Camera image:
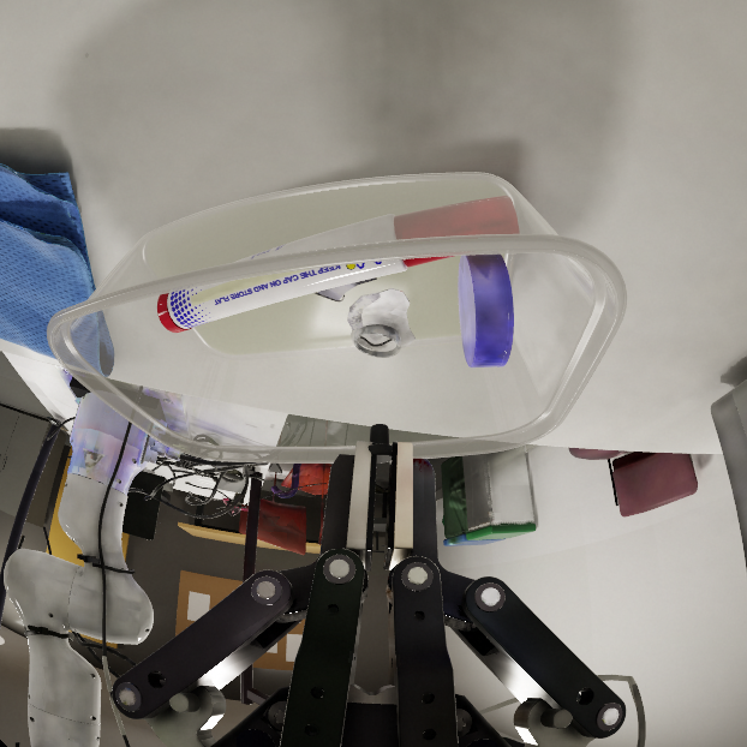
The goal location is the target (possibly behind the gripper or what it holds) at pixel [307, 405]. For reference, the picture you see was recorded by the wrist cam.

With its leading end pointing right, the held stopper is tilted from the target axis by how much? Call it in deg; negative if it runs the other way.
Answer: -1
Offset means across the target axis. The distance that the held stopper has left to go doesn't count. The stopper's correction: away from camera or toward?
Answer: Toward the camera.
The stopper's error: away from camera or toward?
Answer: Away from the camera.
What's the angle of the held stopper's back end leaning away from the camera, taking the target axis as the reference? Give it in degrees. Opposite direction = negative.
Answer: 0
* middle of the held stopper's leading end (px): (379, 426)
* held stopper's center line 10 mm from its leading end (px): (379, 455)
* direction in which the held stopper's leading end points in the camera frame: [0.00, -0.83, 0.56]
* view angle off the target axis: 63°
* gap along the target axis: 3 mm
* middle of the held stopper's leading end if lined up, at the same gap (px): (306, 413)
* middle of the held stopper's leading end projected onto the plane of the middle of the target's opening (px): (379, 419)
